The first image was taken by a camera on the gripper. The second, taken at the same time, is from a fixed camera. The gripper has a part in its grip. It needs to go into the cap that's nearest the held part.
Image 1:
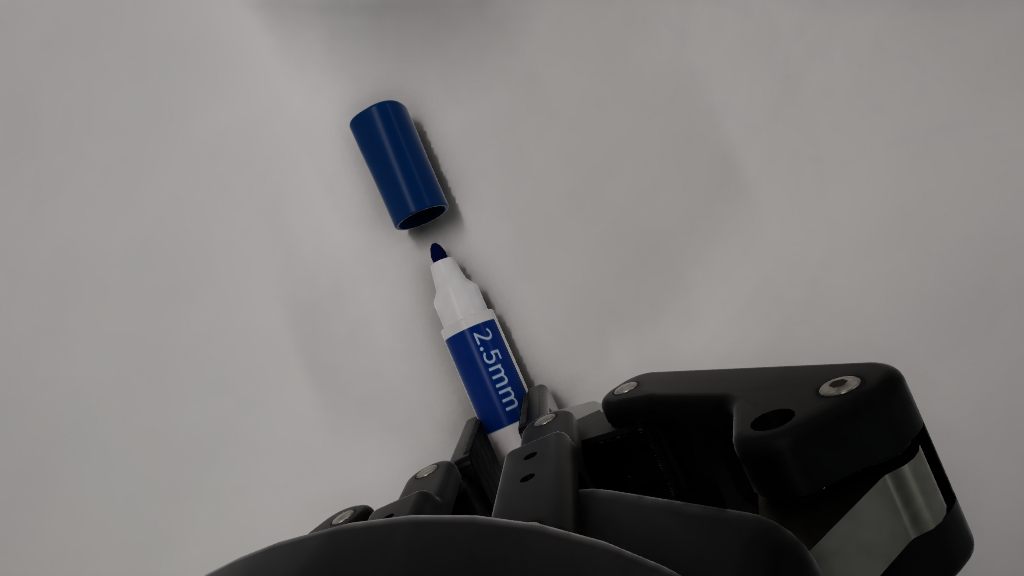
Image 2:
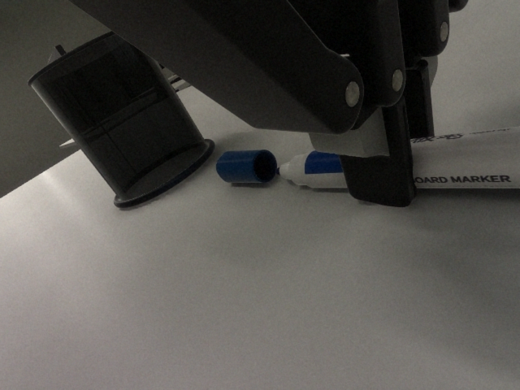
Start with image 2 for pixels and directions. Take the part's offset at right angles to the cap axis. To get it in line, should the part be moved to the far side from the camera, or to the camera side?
To the camera side, 1 mm.
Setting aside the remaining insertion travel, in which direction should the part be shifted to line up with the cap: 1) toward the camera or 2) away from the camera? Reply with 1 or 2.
1
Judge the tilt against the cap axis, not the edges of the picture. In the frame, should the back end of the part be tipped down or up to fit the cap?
down
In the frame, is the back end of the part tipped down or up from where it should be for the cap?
up
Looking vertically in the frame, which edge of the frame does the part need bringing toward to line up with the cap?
The top edge
